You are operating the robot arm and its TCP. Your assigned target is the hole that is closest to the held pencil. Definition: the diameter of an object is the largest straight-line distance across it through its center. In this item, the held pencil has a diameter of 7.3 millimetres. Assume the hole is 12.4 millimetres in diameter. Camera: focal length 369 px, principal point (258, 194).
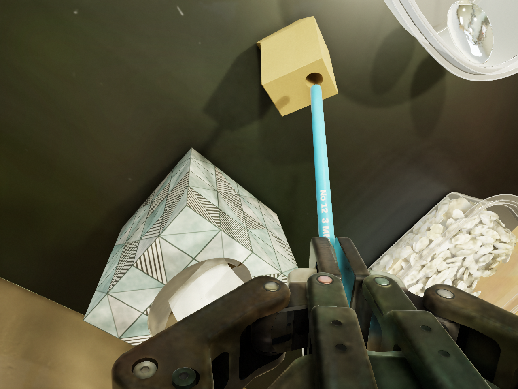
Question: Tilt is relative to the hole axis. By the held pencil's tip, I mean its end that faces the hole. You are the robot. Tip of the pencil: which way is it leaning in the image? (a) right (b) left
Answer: a
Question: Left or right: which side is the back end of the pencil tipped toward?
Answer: Left
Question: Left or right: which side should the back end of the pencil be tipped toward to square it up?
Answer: Right
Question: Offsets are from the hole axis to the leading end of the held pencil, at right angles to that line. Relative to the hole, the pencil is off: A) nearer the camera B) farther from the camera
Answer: A
